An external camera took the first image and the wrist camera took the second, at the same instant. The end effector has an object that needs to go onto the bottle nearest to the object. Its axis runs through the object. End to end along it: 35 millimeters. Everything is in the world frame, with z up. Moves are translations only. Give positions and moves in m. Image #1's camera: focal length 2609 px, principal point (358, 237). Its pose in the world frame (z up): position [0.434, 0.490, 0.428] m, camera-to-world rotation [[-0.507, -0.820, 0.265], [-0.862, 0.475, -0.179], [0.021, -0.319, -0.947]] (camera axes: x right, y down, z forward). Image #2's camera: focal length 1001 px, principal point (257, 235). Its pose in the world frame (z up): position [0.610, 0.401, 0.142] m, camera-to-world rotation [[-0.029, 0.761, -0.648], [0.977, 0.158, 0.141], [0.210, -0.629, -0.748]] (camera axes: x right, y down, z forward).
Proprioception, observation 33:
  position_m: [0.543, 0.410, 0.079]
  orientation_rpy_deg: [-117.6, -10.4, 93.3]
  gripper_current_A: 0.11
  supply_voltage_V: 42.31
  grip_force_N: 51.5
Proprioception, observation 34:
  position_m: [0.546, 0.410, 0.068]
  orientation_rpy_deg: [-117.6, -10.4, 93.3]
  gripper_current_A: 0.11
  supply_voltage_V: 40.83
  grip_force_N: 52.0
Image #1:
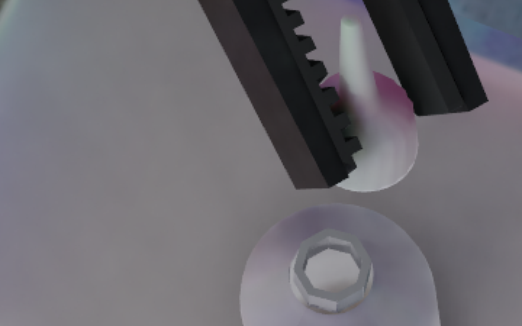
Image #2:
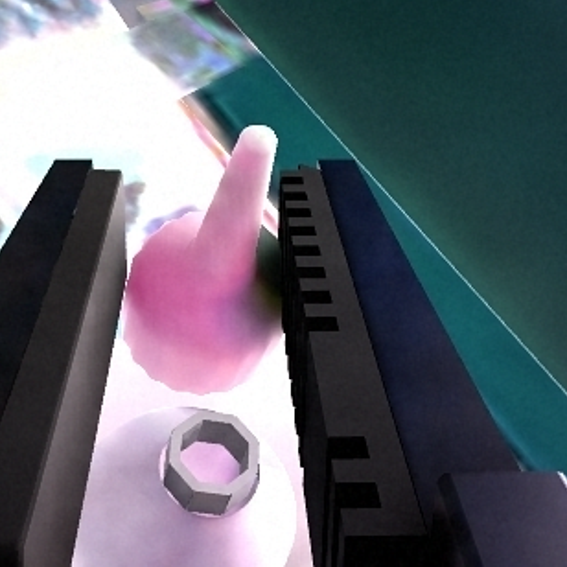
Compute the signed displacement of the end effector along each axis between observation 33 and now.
[0.003, 0.000, -0.011]
